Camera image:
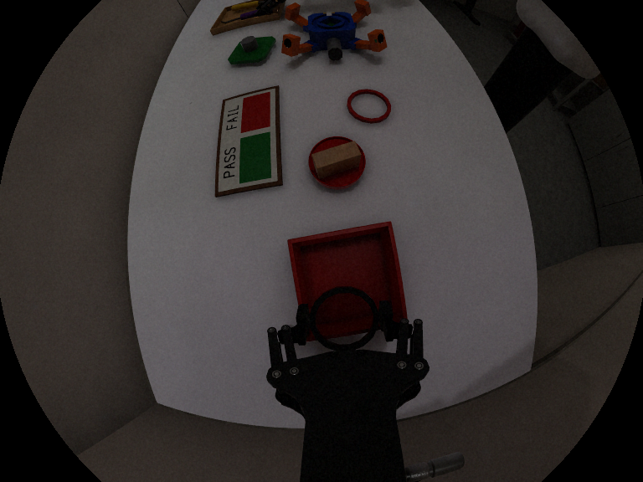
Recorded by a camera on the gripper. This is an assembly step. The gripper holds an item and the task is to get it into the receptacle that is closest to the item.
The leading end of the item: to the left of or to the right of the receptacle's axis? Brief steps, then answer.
Leading end at (344, 319), receptacle at (349, 283)
Gap along the axis ≈ 5.7 mm
Pushed straight in, it lands at (344, 317)
Its miss has a component of 4.7 px to the left
Scale that way ≈ 1.19 px/mm
Offset = 4.7 / 1.19 = 3.9 mm
Answer: left
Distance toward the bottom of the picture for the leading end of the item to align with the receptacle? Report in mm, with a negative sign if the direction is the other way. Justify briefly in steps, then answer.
Leading end at (344, 319), receptacle at (349, 283)
Gap along the axis ≈ 5.7 mm
Pushed straight in, it lands at (344, 317)
Its miss has a component of 33.9 px toward the bottom of the picture
Scale that way ≈ 1.16 px/mm
Offset = 33.9 / 1.16 = 29.2 mm
Answer: -29.2
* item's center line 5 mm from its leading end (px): (344, 320)
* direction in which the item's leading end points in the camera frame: [0.07, 0.02, 1.00]
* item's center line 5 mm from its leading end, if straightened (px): (344, 320)
